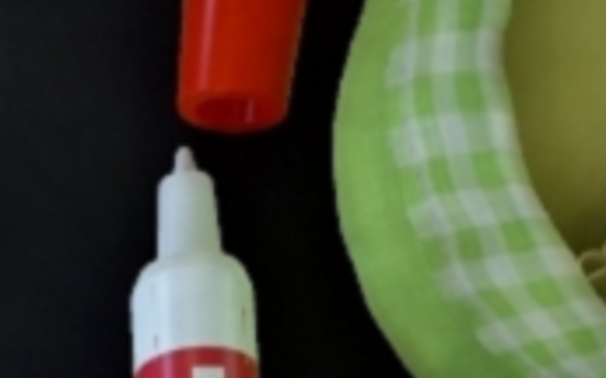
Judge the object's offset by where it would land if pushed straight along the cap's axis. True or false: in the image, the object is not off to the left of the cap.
False
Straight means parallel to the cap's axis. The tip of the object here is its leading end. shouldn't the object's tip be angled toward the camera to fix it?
yes
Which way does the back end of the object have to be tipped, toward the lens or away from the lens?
Away from the lens
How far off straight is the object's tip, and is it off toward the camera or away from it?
16°, away from the camera
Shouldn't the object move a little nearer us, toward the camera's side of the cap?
Yes
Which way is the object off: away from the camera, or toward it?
away
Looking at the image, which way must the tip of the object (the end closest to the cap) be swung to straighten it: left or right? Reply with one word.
right
